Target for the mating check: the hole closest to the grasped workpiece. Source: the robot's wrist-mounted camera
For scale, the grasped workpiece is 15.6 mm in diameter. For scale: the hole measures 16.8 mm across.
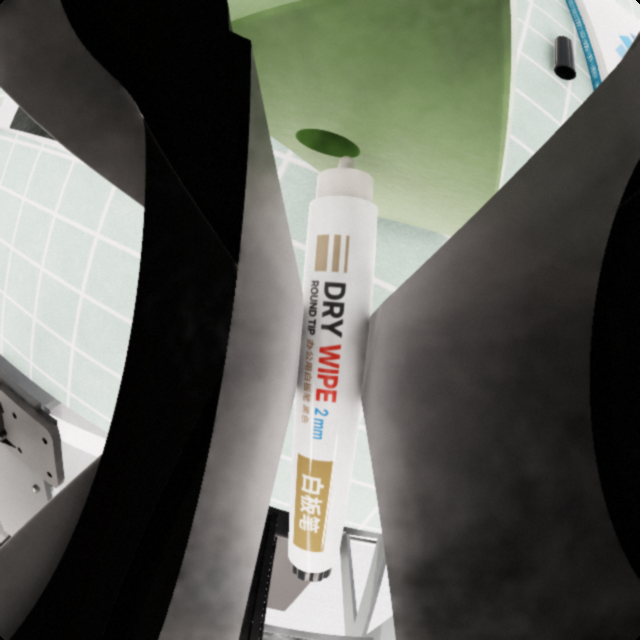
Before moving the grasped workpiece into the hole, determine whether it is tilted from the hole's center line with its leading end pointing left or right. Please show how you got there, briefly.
Leading end at (347, 156)
50 mm back along its center line: (331, 367)
If it were straight, that would be at (288, 352)
The difference has a component of 42.2 px right
At about 4.2 px/mm, that's 42.2 / 4.2 = 10.0 mm
Its tail end leans asin(10.0 / 50) = 12° that way, so its leading end points left
Final answer: left

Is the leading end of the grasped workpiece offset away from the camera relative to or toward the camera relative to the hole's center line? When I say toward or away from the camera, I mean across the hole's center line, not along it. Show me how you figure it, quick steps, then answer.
Leading end at (347, 156), hole at (327, 144)
Gap along the axis ≈ 2.7 mm
Pushed straight in, it lands at (350, 147)
Its miss has a component of 3.8 px toward the camera
Scale that way ≈ 1.4 px/mm
Offset = 3.8 / 1.4 = 2.7 mm
Final answer: toward

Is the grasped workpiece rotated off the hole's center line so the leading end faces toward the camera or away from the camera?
away
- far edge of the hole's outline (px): (325, 154)
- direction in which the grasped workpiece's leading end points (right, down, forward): [0.08, -1.00, -0.06]
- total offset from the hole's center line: 6.1 mm
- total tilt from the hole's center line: 14°
